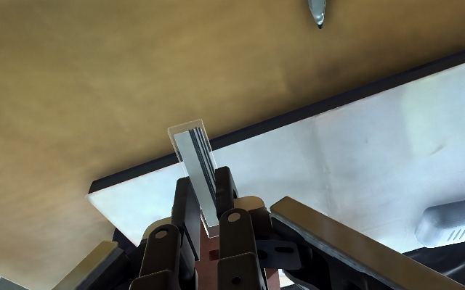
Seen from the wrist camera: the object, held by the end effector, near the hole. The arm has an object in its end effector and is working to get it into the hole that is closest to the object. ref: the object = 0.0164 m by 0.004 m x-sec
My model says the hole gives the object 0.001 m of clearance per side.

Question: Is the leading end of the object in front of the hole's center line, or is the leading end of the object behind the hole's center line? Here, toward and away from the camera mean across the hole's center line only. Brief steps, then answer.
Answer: Leading end at (223, 232), hole at (225, 252)
Gap along the axis ≈ 6.8 mm
Pushed straight in, it lands at (225, 239)
Its miss has a component of 12.9 px away from the viewer
Scale that way ≈ 1.6 px/mm
Offset = 12.9 / 1.6 = 8.1 mm
=> behind

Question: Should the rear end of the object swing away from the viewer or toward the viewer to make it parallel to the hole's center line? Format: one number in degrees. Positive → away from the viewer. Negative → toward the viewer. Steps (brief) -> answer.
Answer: Leading end at (223, 232)
50 mm back along its center line: (195, 155)
If it were straight, that would be at (203, 170)
The difference has a component of 19.7 px away from the viewer
At about 1.45 px/mm, that's 19.7 / 1.45 = 13.6 mm
Its rear end leans asin(13.6 / 50) = 16° that way, so its leading end points toward the viewer
=> -16

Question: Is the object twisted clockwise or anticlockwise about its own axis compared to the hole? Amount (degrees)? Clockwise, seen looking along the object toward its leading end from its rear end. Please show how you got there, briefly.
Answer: Across its leading end, its midline runs from (208, 236) to (237, 228)
Matched to the hole, that would run from (208, 236) to (237, 229)
So it's rolled about 1° anticlockwise
=> anticlockwise, 1°
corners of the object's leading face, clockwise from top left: (208, 234), (236, 226), (237, 231), (208, 239)
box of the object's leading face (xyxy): [208, 226, 237, 239]
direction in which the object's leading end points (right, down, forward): [0.25, 0.87, 0.43]
